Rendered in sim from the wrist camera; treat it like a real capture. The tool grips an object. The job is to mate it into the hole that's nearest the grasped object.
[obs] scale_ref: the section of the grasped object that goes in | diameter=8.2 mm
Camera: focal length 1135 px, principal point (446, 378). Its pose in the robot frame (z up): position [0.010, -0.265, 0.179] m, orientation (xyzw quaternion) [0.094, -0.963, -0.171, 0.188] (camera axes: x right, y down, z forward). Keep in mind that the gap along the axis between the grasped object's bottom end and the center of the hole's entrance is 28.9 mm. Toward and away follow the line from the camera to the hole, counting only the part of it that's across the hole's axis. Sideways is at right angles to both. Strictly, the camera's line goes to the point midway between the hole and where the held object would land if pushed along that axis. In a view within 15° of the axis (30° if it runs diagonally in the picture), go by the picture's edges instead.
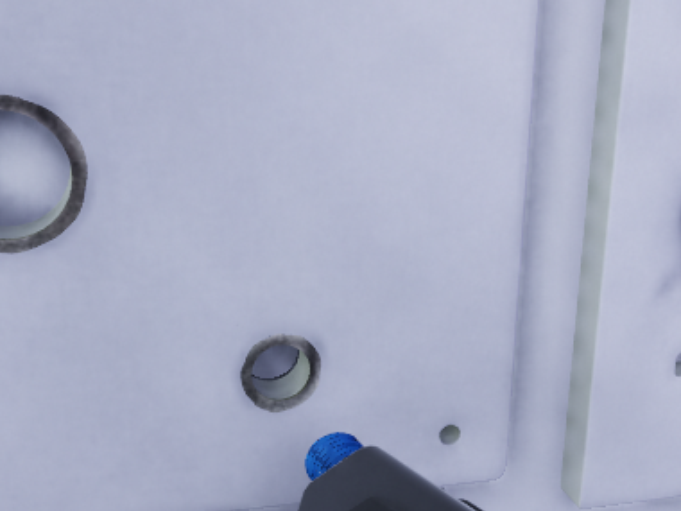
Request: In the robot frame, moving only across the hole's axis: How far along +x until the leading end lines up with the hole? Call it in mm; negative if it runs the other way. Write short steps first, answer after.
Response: Move right ≈ -0.4 mm, along [-0.78, -0.63, 0.00]
Move to the far side ≈ -1.7 mm, along [-0.63, 0.78, 0.00]
x: -0.4 × -0.78 + -1.7 × -0.63 = 1.4 mm
Final answer: 1.4
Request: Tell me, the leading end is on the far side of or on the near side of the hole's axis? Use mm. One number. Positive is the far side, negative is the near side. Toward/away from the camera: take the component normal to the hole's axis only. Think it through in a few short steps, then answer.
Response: Leading end at (333, 458), hole at (281, 373)
Gap along the axis ≈ 28.9 mm
Pushed straight in, it lands at (288, 380)
Its miss has a component of 9.8 px to the far side
Scale that way ≈ 5.83 px/mm
Offset = 9.8 / 5.83 = 1.7 mm
Final answer: 1.7
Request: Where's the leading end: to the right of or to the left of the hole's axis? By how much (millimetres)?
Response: right, 0.4 mm
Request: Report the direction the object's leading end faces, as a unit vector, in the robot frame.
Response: [0.06, 0.07, -1.00]
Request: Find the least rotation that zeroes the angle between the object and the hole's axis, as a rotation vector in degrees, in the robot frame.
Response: [-4, 3, 0]
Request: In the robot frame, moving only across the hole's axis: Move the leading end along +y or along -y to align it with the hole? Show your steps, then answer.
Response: Move right ≈ -0.4 mm, along [-0.78, -0.63, 0.00]
Move to the far side ≈ -1.7 mm, along [-0.63, 0.78, 0.00]
y: -0.4 × -0.63 + -1.7 × 0.78 = -1.1 mm
Final answer: -y
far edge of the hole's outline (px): (294, 396)
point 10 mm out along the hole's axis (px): (295, 397)
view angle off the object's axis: 29 degrees
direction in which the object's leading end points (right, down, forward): [-0.40, -0.30, 0.87]
